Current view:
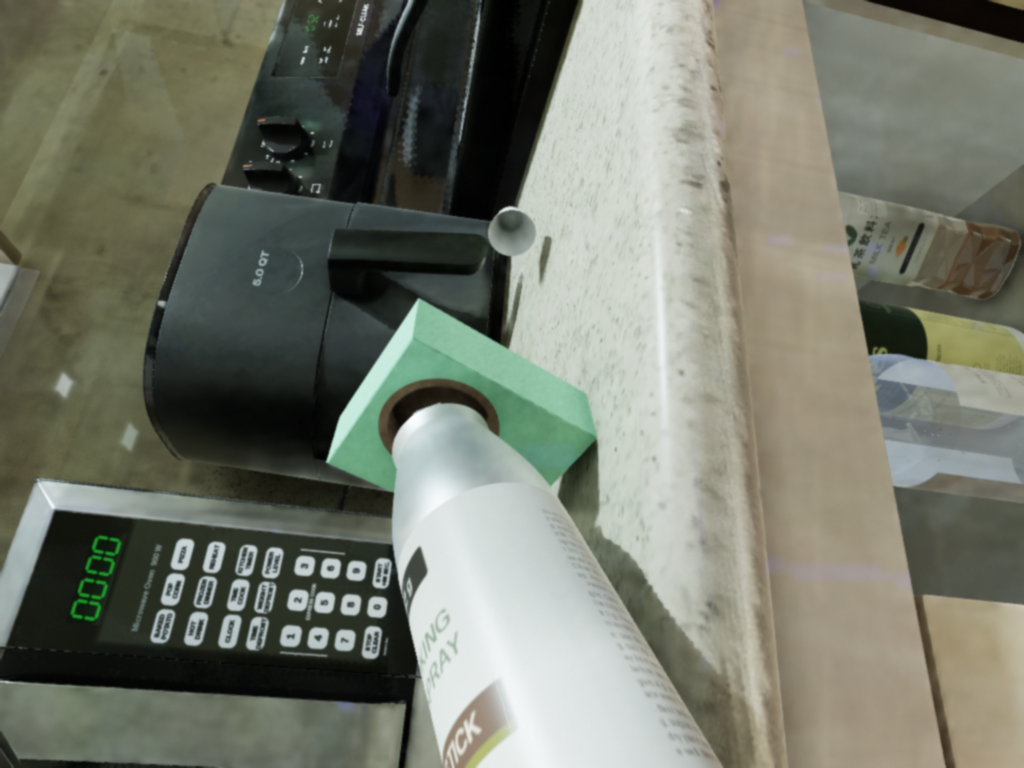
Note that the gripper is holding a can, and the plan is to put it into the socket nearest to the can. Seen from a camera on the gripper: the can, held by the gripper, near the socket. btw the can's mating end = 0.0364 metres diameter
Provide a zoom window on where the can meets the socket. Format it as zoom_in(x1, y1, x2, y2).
zoom_in(100, 130, 690, 720)
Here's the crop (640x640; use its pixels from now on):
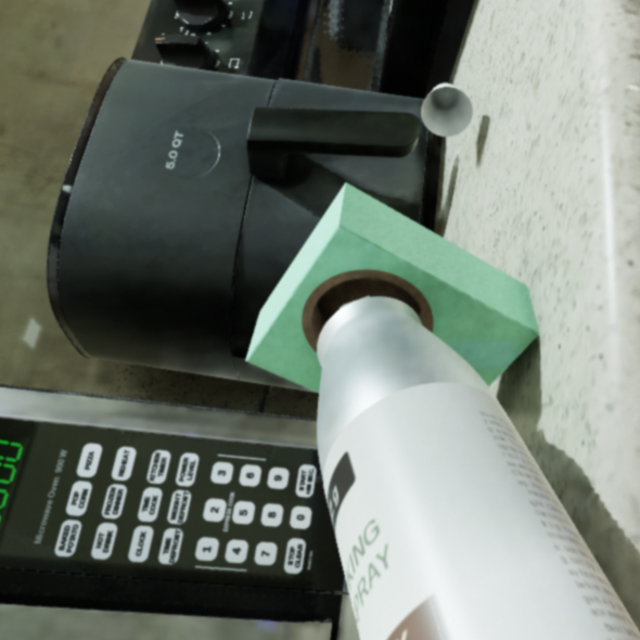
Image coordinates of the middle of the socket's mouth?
(368, 324)
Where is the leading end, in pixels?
(363, 326)
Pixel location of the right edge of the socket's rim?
(423, 328)
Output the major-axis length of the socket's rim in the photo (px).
112
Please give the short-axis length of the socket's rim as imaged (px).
88
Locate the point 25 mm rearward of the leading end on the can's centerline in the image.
(381, 369)
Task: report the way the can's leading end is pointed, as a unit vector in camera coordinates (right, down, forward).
[-0.32, -0.48, 0.82]
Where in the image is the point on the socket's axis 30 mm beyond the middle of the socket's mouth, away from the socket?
(363, 380)
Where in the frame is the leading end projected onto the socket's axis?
(366, 339)
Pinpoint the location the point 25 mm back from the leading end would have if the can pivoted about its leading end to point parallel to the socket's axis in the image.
(359, 375)
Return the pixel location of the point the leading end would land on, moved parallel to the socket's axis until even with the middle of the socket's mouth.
(364, 312)
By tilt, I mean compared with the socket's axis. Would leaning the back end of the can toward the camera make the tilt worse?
Yes
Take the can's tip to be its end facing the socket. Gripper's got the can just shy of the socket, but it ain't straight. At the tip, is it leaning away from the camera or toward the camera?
Away
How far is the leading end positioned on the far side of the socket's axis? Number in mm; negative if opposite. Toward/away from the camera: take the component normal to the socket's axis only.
-5.3
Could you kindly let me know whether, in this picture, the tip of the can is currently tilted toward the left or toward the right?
The tip is tilted toward the left.
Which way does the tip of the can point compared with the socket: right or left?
Left
